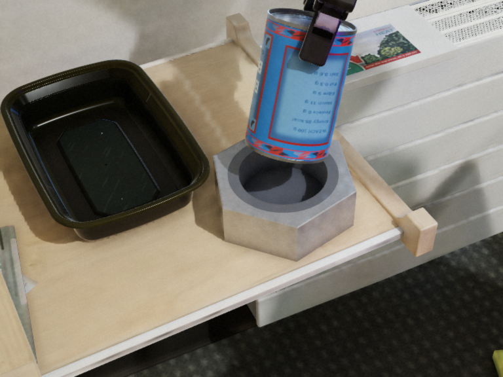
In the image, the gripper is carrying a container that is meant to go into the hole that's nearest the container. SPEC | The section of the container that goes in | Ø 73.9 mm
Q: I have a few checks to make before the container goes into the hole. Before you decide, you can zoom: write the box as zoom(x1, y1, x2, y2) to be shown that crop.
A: zoom(170, 20, 380, 230)
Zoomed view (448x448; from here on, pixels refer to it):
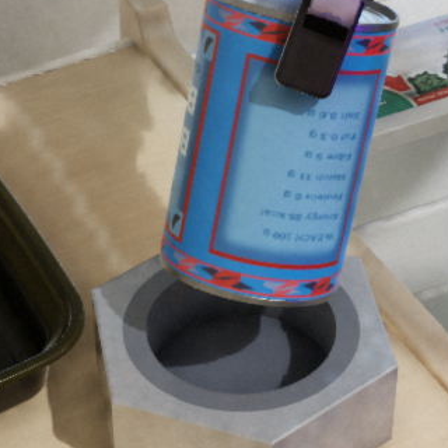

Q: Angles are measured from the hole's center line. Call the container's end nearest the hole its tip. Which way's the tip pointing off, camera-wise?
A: Toward the camera.

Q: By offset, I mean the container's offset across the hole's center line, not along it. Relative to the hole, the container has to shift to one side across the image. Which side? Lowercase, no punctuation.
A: left

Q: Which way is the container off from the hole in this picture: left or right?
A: right

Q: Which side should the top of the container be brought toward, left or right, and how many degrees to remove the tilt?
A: Left, 10.5°

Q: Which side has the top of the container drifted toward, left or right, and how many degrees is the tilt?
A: Right, 10.5°

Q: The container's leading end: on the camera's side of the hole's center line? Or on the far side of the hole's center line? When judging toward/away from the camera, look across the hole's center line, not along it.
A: far side

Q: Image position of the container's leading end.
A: (247, 272)

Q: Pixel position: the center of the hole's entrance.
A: (240, 326)

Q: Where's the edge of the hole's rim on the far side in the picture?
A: (241, 263)

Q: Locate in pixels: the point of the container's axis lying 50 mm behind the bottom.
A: (271, 155)

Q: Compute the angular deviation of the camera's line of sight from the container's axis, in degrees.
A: 71.3 deg

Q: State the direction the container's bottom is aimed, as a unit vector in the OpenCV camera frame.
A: [-0.17, 0.91, 0.37]

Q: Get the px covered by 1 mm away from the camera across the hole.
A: 1.6

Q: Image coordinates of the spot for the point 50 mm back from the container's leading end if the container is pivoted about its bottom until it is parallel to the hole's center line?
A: (248, 175)

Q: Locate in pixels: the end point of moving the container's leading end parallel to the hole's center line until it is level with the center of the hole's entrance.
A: (247, 319)

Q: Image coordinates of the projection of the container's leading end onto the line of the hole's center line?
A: (241, 279)
